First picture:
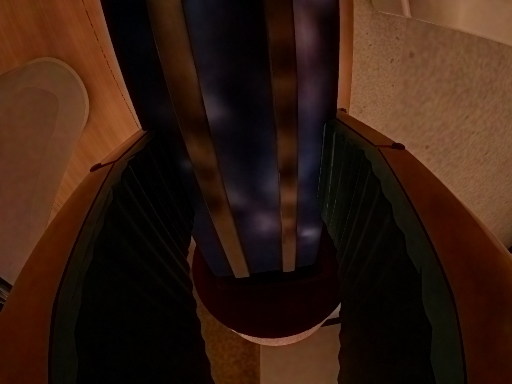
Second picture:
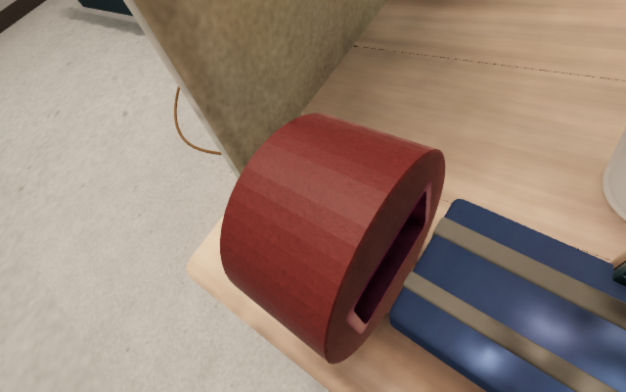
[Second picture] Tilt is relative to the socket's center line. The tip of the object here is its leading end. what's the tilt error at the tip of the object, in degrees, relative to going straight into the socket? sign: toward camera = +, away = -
+4°

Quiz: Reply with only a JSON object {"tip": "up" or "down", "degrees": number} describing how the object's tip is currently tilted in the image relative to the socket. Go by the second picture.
{"tip": "up", "degrees": 2}

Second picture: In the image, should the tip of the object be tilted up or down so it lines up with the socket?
down

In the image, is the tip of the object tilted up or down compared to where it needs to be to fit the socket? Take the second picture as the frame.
up

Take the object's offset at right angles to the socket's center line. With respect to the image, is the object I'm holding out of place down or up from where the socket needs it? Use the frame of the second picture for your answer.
up
